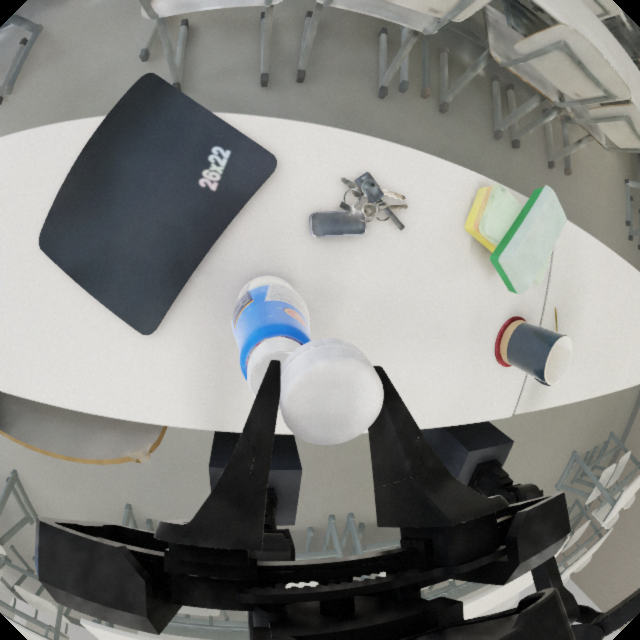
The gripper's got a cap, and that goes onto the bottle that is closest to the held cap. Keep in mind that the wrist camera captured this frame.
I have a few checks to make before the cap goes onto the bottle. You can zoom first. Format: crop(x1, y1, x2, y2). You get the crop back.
crop(220, 250, 470, 500)
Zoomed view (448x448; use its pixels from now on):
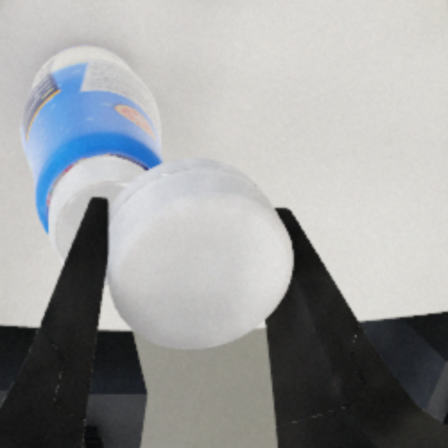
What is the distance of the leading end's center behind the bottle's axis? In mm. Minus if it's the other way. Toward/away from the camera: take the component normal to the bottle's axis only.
-2
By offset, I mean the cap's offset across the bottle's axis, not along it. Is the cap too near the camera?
Yes
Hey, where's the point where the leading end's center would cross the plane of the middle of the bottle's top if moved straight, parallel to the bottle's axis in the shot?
[171, 204]
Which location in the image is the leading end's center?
[187, 235]
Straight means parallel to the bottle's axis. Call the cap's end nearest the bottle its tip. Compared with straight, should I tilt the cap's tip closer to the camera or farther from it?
Farther from the camera.
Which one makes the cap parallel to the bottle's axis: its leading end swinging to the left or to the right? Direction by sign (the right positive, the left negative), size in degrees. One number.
-2.6
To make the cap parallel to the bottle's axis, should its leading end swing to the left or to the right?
left
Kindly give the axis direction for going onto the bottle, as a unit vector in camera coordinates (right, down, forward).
[-0.20, -0.23, 0.95]
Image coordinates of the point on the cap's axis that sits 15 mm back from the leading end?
[200, 268]
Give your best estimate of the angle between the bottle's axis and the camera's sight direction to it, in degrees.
25.2°
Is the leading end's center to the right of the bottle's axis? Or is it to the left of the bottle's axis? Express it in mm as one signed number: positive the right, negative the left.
18
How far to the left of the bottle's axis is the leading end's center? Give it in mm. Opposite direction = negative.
-18
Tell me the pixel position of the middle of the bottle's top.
[111, 234]
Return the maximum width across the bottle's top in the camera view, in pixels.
118 px
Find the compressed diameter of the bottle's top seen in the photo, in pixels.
106 px
